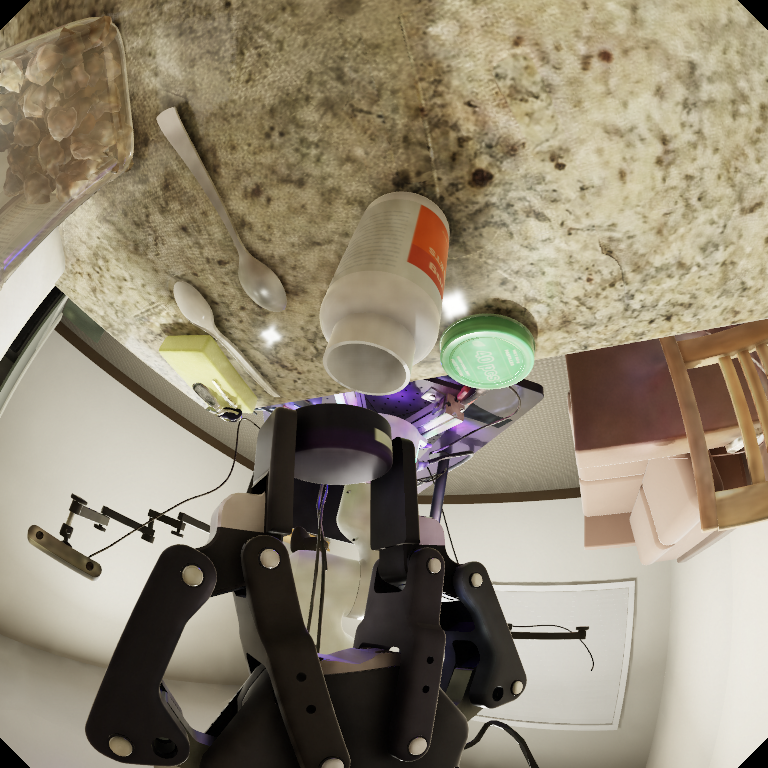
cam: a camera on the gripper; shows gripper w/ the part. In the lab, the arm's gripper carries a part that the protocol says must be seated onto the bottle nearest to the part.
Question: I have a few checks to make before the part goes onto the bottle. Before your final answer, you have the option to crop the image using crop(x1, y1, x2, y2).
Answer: crop(190, 310, 430, 550)
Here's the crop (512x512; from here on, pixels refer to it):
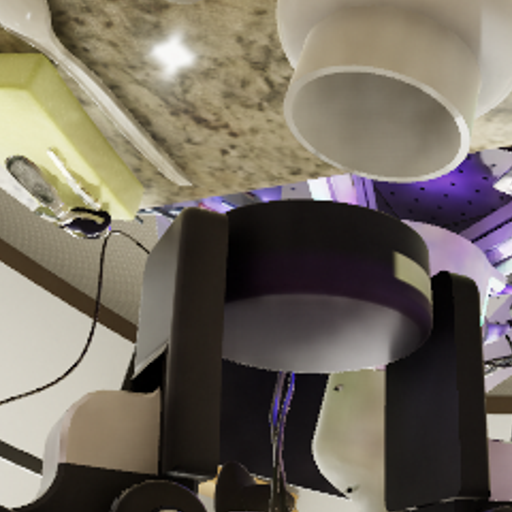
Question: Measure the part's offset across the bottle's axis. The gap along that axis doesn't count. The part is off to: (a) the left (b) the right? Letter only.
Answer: a
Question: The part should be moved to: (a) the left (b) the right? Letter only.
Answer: b
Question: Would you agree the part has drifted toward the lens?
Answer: No
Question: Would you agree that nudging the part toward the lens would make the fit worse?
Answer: No
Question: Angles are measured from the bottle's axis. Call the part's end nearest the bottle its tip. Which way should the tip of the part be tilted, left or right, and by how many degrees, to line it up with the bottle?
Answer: Right, 13 degrees
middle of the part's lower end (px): (308, 257)
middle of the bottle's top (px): (375, 129)
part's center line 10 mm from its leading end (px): (307, 313)
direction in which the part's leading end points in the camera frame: [-0.04, -0.84, 0.55]
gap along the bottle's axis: 25 mm
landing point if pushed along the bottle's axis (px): (344, 136)
